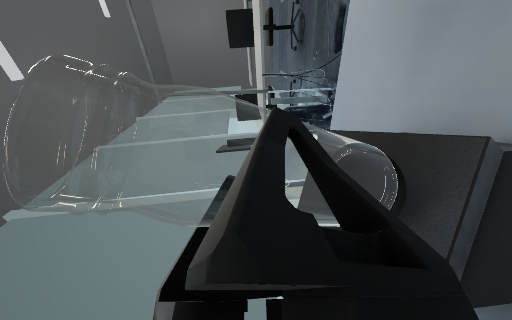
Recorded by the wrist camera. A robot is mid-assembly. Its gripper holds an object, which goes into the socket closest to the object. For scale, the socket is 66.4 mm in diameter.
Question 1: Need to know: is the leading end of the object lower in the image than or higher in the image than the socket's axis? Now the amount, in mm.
3.0 mm higher
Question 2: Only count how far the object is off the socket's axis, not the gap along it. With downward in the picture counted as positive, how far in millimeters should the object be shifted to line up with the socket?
+3.0 mm
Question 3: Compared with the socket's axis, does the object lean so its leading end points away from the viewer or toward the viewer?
toward
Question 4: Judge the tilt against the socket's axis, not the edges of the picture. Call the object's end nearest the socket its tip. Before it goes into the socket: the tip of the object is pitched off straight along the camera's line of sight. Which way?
Toward the lens
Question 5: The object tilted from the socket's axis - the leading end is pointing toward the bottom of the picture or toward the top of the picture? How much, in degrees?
3° up
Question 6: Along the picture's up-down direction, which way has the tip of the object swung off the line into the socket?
Upward
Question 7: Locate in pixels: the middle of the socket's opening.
(358, 188)
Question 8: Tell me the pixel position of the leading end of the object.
(354, 183)
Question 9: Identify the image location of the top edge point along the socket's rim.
(368, 149)
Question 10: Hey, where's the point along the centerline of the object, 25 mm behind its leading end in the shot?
(332, 180)
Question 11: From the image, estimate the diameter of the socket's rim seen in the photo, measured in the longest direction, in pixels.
82
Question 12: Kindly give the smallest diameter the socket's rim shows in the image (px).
80
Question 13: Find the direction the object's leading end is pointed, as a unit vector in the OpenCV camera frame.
[0.87, 0.17, 0.46]
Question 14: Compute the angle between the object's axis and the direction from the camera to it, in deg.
35
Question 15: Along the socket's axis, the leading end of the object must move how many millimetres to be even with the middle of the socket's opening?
8.6 mm
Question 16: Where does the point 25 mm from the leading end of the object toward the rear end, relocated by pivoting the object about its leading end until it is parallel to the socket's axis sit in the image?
(334, 178)
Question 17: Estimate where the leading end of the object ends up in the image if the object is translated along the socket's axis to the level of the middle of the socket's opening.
(360, 185)
